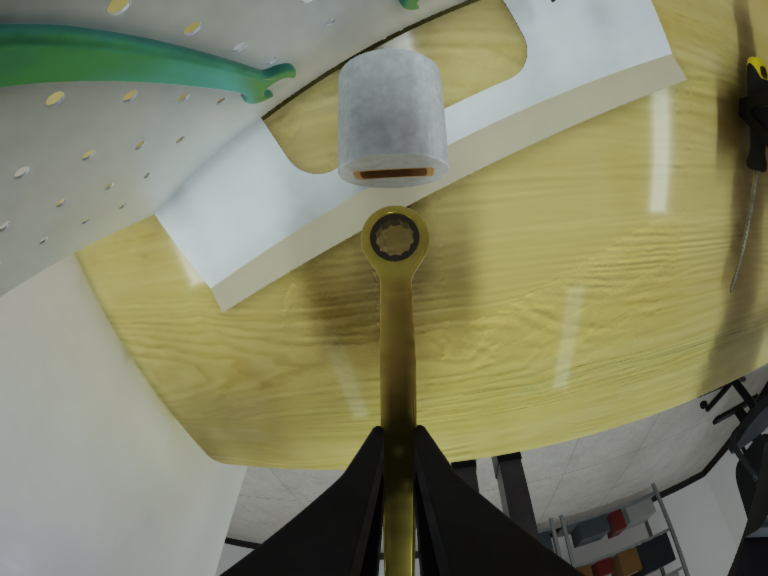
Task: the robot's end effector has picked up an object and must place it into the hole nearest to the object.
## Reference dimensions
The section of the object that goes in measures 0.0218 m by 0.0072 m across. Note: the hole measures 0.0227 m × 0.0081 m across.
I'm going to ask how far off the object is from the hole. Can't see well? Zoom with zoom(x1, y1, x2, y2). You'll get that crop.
zoom(170, 80, 560, 470)
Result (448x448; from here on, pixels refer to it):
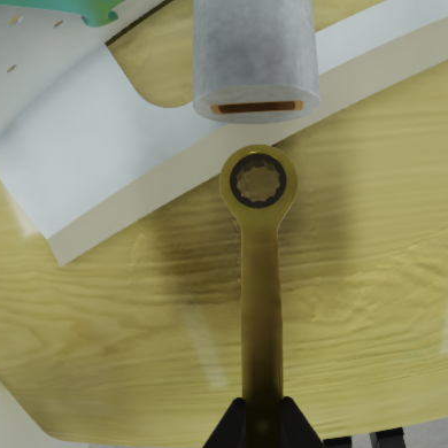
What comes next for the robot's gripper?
Swing the object's tail end 8° further from the camera, pivoting on its leading end. Move the object 2 mm further from the camera. Then push it straight in.
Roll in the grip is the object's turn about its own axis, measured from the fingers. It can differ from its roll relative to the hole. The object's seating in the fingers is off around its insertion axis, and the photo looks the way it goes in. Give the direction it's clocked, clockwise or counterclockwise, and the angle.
counterclockwise, 3°
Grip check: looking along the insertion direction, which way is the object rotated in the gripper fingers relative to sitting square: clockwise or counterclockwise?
Counterclockwise
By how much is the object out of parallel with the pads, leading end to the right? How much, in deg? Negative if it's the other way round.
0
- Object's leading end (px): (257, 146)
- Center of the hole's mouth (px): (257, 107)
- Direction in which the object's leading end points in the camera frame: [-0.02, -0.99, 0.12]
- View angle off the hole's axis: 72°
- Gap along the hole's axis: 13 mm
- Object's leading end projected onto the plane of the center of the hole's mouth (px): (256, 105)
